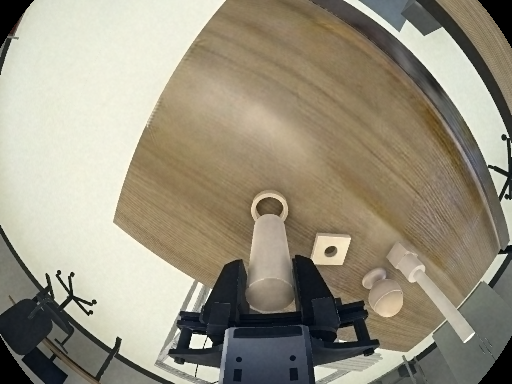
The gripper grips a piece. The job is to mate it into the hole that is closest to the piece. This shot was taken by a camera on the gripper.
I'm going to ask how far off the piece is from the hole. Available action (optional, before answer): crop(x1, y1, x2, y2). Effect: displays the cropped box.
crop(180, 180, 330, 330)
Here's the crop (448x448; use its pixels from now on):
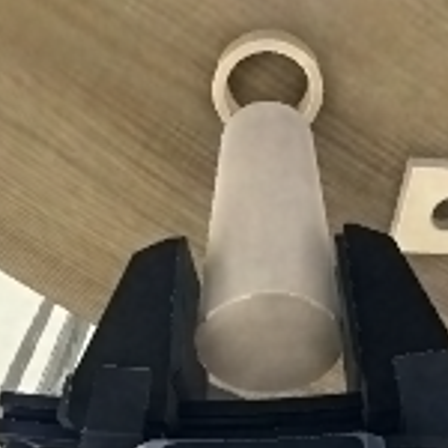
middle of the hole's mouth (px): (267, 93)
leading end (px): (267, 142)
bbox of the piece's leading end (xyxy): [221, 101, 312, 181]
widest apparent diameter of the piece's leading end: 91 px
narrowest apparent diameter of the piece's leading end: 80 px
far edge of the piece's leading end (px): (266, 181)
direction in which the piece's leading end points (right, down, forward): [0.05, -0.28, 0.96]
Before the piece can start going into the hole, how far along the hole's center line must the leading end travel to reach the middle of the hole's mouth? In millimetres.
Can't tell exactly at this size: roughly 29 to 52 mm. A closer look would help.
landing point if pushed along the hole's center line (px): (267, 103)
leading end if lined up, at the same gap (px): (267, 131)
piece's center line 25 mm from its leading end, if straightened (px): (266, 181)
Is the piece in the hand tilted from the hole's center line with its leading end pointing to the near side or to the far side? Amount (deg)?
0.3° to the near side
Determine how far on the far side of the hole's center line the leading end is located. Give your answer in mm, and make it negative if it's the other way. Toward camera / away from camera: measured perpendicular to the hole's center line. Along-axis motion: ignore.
4.0
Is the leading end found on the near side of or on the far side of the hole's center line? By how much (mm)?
4.0 mm to the far side
